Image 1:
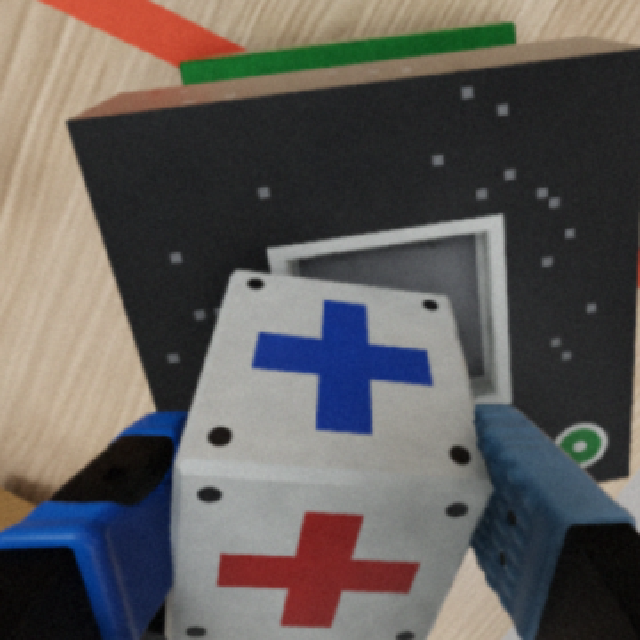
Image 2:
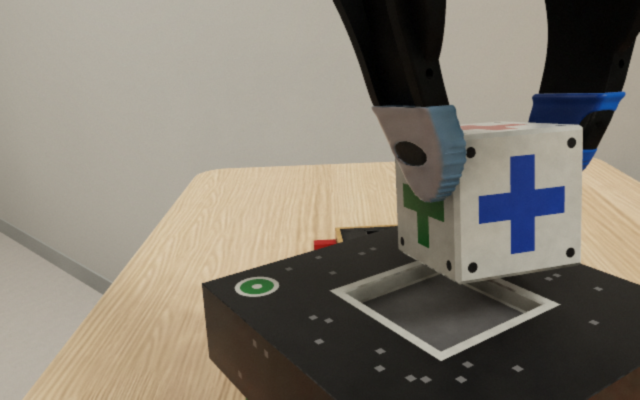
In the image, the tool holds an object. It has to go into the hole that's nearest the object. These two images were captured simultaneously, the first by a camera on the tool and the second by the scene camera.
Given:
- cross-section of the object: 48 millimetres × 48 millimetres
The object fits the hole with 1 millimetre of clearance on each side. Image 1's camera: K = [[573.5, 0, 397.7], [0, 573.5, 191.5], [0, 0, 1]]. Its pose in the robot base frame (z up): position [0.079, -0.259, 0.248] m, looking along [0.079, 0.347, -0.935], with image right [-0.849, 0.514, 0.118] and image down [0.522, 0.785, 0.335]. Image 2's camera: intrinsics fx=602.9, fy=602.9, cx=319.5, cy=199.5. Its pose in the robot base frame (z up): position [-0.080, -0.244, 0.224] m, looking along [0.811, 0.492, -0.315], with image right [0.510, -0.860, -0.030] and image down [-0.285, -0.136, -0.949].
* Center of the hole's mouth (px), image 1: (399, 332)
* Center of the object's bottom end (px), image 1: (328, 360)
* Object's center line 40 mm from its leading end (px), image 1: (321, 526)
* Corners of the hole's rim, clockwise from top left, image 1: (286, 261), (488, 231), (497, 394), (317, 424)
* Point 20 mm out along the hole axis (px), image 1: (409, 382)
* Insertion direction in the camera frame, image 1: [-0.12, -0.34, 0.93]
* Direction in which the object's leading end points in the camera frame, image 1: [-0.08, -0.47, 0.88]
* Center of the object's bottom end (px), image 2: (483, 258)
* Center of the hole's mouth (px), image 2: (441, 297)
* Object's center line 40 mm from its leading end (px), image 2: (482, 150)
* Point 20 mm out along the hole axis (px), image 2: (442, 246)
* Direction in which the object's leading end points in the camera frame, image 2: [0.06, 0.98, 0.17]
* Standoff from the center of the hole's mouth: 0.0115 m
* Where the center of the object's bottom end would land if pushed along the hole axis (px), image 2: (481, 286)
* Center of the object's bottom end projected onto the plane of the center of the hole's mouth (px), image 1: (328, 333)

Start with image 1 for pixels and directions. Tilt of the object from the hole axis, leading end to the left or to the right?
Right

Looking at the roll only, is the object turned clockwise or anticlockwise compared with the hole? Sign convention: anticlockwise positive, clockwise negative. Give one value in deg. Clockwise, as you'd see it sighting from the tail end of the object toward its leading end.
-17

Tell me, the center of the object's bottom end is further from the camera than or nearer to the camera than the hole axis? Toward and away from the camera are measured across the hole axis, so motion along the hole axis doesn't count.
Nearer

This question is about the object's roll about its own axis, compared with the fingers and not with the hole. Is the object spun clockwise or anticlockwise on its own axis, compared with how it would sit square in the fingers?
Clockwise

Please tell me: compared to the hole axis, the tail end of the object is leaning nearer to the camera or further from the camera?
Further

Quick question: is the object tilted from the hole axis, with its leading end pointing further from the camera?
No

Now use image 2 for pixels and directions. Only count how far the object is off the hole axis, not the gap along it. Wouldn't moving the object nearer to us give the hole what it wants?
Yes

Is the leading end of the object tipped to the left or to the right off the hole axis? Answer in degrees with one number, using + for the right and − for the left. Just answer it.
4

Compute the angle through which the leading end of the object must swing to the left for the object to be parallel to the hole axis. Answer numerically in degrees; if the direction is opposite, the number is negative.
4
